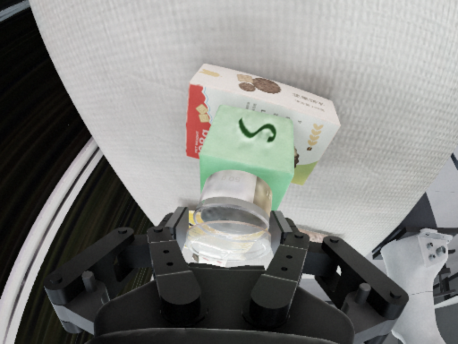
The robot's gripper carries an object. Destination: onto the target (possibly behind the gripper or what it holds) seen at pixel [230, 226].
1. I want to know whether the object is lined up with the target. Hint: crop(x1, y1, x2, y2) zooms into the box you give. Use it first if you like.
crop(160, 160, 330, 330)
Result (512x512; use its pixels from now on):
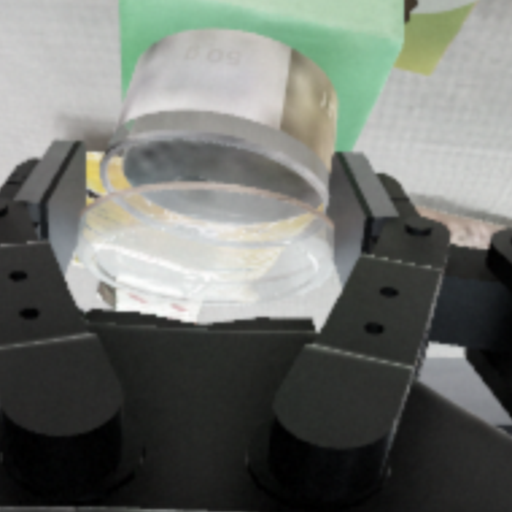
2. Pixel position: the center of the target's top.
[212, 201]
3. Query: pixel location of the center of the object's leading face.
[207, 240]
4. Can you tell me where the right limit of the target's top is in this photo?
[329, 223]
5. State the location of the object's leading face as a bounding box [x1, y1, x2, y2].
[76, 181, 338, 281]
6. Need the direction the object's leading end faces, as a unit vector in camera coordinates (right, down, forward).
[0.05, -0.77, 0.63]
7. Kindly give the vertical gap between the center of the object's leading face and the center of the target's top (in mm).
10.7 mm
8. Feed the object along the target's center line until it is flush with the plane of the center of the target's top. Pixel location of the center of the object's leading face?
[215, 201]
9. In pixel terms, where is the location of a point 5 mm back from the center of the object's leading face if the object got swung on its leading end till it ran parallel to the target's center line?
[203, 258]
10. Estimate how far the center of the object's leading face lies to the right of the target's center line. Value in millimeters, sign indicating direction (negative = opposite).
0.6
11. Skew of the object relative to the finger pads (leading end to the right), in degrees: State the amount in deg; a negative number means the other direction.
0.9
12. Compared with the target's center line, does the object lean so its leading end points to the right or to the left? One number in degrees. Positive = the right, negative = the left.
-7.8
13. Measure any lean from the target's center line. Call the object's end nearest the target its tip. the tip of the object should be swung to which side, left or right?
right
